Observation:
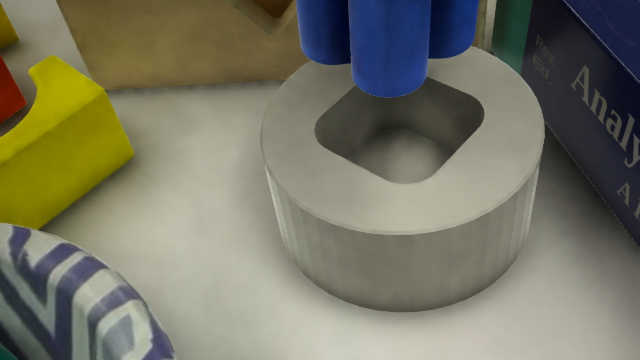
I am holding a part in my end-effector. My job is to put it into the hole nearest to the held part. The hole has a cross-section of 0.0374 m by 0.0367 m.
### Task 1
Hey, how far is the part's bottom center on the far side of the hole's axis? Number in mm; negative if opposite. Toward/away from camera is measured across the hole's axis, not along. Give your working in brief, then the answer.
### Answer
Bottom at [387, 39], hole at [398, 120]
Gap along the axis ≈ 19.3 mm
Pushed straight in, it lands at [389, 96]
Its miss has a component of 25.0 px to the far side
Scale that way ≈ 2.57 px/mm
Offset = 25.0 / 2.57 = 9.7 mm
Answer: 9.7
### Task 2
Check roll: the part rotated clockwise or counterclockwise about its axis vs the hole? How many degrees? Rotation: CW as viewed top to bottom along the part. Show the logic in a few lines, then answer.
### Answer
Across its bottom, its midline runs from [336, 11] to [442, 70]
Matched to the hole, that would run from [332, 14] to [446, 66]
So it's rolled about 5° clockwise
Answer: Clockwise, 5°
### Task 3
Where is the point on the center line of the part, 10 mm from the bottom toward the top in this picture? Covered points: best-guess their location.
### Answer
[386, 6]
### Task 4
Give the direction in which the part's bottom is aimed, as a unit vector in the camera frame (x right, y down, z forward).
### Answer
[0.07, 0.65, 0.76]
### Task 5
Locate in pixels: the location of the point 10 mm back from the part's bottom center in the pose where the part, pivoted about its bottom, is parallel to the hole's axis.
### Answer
[385, 6]
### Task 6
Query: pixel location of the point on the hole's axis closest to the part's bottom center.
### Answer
[396, 64]
